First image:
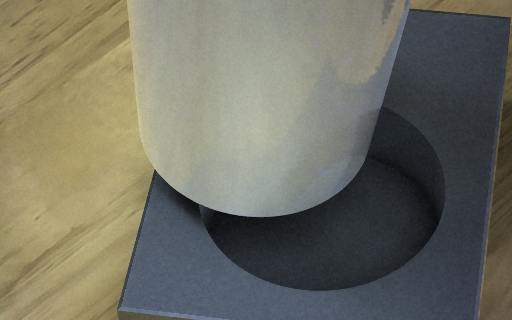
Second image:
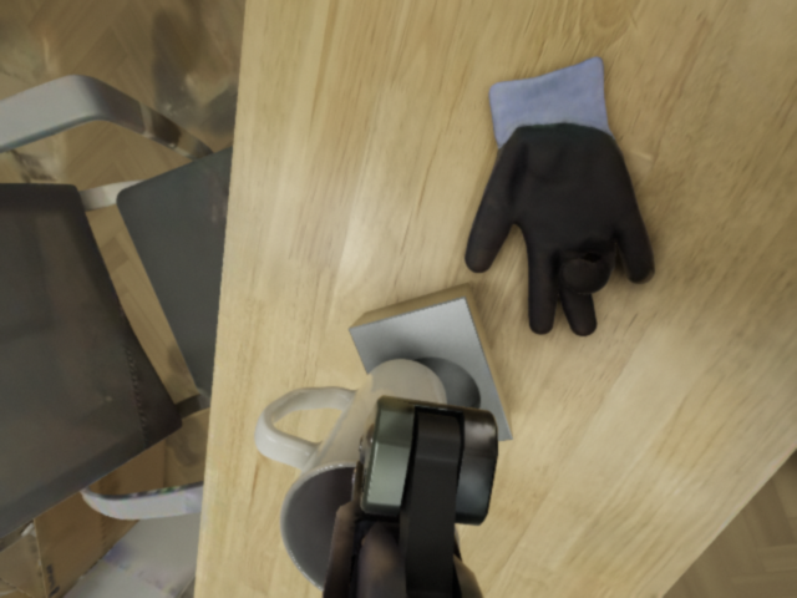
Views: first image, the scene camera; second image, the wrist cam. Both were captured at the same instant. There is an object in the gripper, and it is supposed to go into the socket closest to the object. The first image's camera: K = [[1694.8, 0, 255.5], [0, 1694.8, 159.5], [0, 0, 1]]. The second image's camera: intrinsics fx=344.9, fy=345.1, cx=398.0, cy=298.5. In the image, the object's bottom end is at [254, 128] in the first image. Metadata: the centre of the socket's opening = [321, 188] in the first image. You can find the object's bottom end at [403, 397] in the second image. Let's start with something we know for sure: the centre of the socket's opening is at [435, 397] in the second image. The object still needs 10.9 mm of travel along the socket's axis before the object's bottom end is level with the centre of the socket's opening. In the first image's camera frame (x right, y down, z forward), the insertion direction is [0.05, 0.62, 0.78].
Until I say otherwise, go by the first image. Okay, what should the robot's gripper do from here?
Tilt the object's rear end 7° left, pivoting on its leading end. Move the object 18 mm right and 15 mm towards the camera. Then slide it straight in.
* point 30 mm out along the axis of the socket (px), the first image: [318, 122]
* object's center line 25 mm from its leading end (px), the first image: [260, 72]
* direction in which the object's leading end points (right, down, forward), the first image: [-0.06, 0.62, 0.78]
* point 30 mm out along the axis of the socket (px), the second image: [429, 419]
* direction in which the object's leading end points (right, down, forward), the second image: [0.15, -0.24, 0.96]
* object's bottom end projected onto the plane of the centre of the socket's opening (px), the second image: [406, 390]
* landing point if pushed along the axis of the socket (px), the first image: [256, 151]
